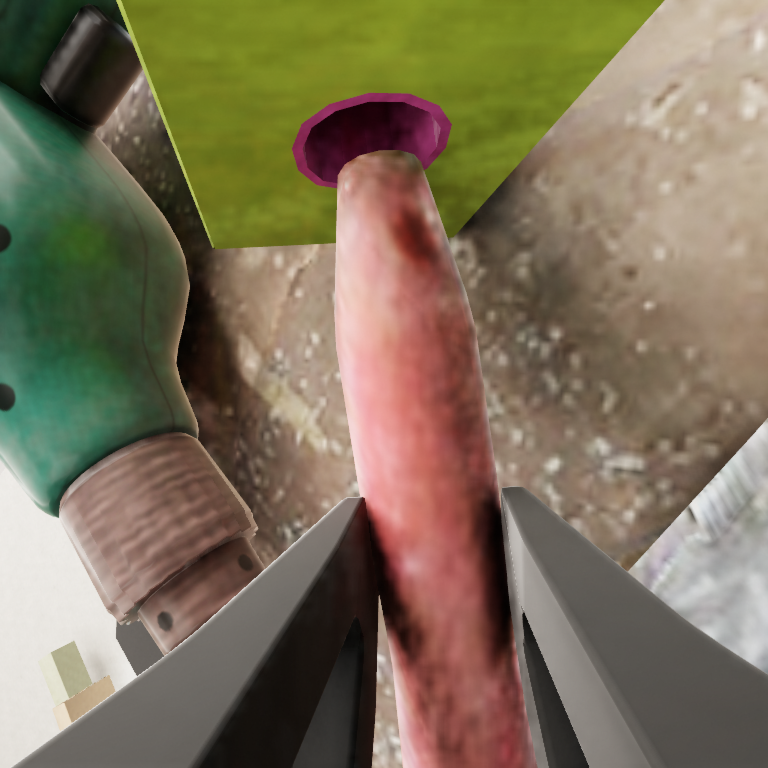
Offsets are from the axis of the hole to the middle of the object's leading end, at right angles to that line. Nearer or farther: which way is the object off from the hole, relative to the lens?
Nearer

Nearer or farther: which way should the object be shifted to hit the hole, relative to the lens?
Farther

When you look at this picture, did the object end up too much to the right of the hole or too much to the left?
right
